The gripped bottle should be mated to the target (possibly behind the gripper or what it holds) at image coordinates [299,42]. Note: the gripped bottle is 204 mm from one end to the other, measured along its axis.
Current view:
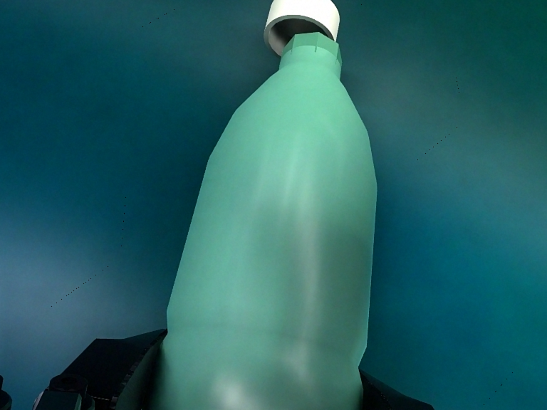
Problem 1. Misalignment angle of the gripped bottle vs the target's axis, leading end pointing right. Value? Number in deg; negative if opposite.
-1
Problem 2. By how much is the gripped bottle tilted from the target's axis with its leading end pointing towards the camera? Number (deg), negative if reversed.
-7
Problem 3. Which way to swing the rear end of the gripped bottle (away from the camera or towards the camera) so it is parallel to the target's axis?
Away
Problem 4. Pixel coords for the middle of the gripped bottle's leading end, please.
(312, 55)
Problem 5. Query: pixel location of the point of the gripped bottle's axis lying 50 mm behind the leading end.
(295, 152)
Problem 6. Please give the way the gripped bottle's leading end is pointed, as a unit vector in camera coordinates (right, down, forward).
[0.16, -0.86, 0.48]
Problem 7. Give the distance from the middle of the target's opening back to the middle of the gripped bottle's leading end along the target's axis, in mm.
5.5 mm
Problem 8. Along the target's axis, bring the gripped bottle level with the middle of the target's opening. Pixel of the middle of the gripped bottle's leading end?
(314, 45)
